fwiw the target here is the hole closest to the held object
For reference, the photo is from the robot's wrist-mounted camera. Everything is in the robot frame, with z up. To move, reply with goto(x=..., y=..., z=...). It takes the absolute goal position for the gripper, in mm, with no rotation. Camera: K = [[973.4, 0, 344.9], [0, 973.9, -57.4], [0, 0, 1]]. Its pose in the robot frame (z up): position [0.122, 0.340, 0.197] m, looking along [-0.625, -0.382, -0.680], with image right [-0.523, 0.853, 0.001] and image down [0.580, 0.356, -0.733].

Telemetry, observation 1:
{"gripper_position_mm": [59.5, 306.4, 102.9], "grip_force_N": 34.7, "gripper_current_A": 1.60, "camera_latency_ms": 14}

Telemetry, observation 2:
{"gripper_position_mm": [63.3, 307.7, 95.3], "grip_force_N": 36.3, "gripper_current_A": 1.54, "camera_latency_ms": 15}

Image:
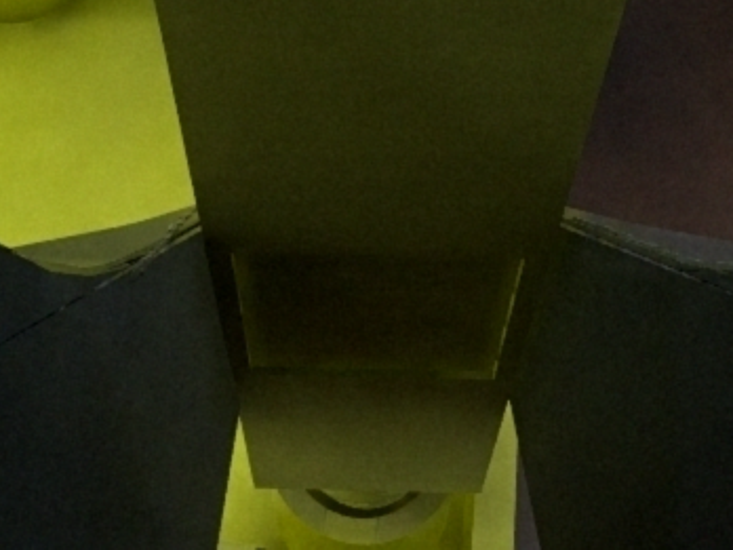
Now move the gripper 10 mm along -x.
goto(x=53.3, y=307.7, z=95.3)
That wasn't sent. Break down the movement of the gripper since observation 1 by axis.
[3.8, 1.3, -7.6]
